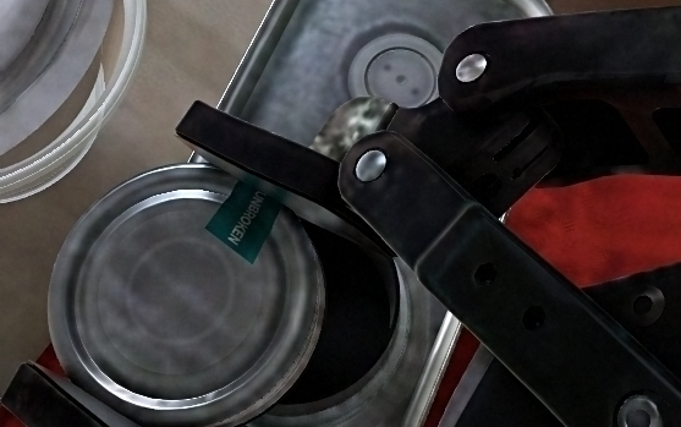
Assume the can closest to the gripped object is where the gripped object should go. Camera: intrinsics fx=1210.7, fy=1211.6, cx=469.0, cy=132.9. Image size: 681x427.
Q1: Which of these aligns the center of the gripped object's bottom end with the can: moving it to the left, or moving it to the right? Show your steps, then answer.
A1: Bottom at (200, 306), can at (292, 294)
Gap along the axis ≈ 5.6 mm
Pushed straight on, it lands at (203, 314)
Its miss has a component of 87.1 px to the left
Scale that way ≈ 5.82 px/mm
Offset = 87.1 / 5.82 = 15.0 mm
So: right
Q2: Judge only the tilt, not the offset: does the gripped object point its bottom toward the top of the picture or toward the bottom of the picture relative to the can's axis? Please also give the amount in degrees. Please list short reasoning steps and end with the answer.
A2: Bottom at (200, 306)
10 mm back along its center line: (185, 293)
If it were straight, that would be at (196, 290)
The difference has a component of 3.1 px toward the bottom of the picture
At about 6.08 px/mm, that's 3.1 / 6.08 = 0.5 mm
Its rear end leans asin(0.5 / 10) = 3° that way, so its bottom points toward the top of the picture
So: 3 degrees up
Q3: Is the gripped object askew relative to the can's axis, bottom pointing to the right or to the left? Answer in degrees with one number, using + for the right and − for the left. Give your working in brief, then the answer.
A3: Bottom at (200, 306)
10 mm back along its center line: (185, 293)
If it were straight, that would be at (196, 290)
The difference has a component of 10.9 px to the left
At about 6.33 px/mm, that's 10.9 / 6.33 = 1.7 mm
Its rear end leans asin(1.7 / 10) = 10° that way, so its bottom points to the right
So: 10
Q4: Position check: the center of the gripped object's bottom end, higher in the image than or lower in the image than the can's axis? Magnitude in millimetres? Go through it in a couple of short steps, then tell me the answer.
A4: Bottom at (200, 306), can at (292, 294)
Gap along the axis ≈ 5.6 mm
Pushed straight on, it lands at (203, 314)
Its miss has a component of 22.2 px toward the bottom of the picture
Scale that way ≈ 5.63 px/mm
Offset = 22.2 / 5.63 = 3.9 mm
So: 3.9 mm lower
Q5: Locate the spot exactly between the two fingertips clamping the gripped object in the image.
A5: (137, 265)
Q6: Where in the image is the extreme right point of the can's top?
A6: (401, 298)
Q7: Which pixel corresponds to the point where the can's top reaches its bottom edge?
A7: (285, 405)
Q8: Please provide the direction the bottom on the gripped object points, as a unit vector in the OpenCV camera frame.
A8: [0.05, 0.33, 0.94]
